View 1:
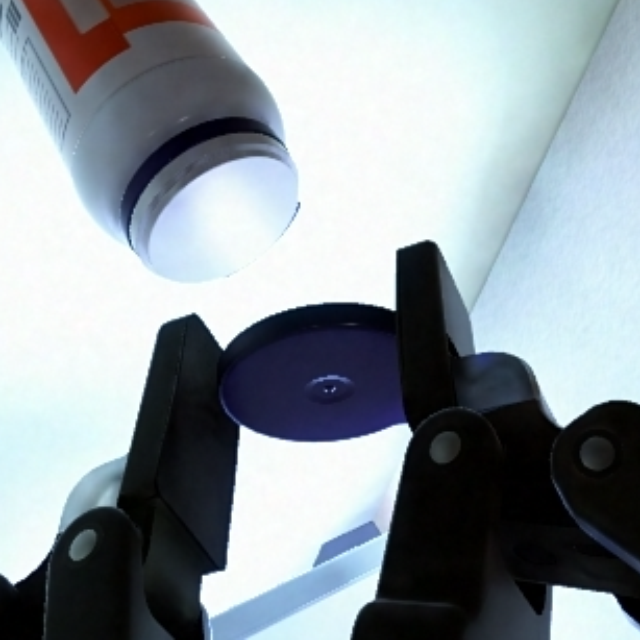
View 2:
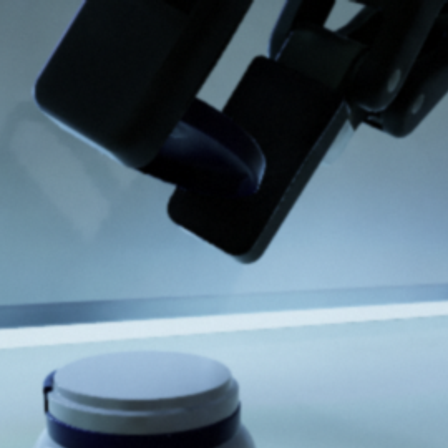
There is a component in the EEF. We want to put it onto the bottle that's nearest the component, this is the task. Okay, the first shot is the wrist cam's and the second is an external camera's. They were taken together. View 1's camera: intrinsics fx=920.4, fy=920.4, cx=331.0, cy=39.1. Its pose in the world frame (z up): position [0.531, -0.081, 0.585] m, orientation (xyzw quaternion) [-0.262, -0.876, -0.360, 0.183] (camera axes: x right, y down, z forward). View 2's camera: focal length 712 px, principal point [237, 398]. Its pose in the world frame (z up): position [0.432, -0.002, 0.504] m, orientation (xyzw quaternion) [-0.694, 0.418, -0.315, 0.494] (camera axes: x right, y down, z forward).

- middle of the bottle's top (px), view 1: [227, 223]
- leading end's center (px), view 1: [330, 365]
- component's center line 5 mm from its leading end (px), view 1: [332, 392]
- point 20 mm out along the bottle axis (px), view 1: [271, 292]
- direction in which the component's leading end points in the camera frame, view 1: [-0.07, -0.64, 0.76]
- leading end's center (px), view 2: [152, 149]
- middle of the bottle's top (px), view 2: [143, 371]
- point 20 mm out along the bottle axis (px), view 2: [142, 270]
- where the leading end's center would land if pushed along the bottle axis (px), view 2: [154, 376]
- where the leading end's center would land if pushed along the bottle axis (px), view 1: [227, 208]
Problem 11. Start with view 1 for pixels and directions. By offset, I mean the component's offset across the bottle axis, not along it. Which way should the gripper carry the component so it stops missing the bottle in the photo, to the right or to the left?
It should carry it to the left.
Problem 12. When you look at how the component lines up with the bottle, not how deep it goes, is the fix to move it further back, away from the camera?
Yes
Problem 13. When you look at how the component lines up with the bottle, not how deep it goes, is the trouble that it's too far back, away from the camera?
No
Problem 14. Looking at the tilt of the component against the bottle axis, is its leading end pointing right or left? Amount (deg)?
26 degrees right
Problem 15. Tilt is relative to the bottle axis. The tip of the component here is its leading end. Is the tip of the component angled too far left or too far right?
Too far right
